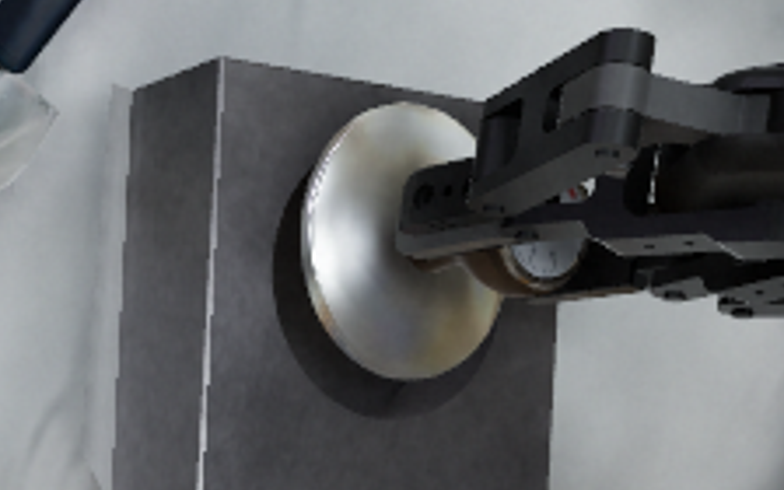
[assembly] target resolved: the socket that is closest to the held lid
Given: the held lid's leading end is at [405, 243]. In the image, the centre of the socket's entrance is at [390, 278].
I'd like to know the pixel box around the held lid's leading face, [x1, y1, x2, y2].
[301, 105, 502, 378]
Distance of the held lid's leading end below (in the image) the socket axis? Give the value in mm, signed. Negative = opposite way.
-8.5
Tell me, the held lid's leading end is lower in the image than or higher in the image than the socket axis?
Higher
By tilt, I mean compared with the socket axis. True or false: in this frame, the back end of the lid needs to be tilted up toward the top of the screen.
True
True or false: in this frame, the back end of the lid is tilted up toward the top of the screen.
False
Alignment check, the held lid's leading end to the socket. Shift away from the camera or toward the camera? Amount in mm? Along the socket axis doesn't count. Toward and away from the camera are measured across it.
0.8 mm away
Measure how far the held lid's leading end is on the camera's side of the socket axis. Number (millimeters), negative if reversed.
0.8
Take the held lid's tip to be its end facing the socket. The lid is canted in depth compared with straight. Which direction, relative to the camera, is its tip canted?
Toward the camera
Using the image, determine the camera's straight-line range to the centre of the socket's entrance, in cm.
61.1 cm
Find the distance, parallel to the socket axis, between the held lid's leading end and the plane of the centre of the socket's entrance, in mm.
9.3 mm
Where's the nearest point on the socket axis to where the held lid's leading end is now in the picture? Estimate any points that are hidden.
[412, 274]
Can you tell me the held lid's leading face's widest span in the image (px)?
275
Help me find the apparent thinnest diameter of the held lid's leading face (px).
201
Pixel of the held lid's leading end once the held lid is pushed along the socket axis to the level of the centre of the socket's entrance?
[382, 247]
